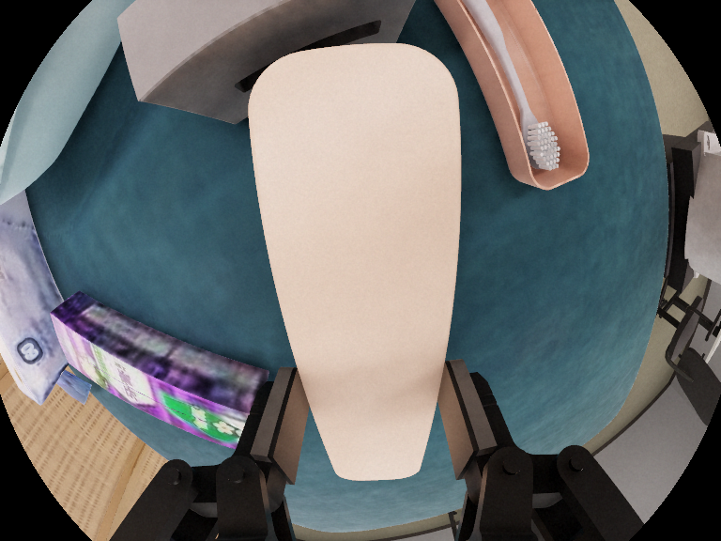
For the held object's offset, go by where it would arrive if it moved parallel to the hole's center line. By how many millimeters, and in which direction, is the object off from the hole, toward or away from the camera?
25.3 mm toward the camera
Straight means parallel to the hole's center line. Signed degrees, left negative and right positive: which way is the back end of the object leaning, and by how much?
-20°
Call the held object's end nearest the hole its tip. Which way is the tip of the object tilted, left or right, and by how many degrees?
Right, 20 degrees
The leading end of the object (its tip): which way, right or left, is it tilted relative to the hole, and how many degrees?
Right, 20°
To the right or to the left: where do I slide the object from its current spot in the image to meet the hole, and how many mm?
To the left, 10.4 mm
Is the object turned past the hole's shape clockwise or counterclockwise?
counterclockwise
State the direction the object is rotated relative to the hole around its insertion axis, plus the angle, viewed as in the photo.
counterclockwise, 4°
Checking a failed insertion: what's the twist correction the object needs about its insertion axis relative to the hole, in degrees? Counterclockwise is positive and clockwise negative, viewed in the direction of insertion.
-4°
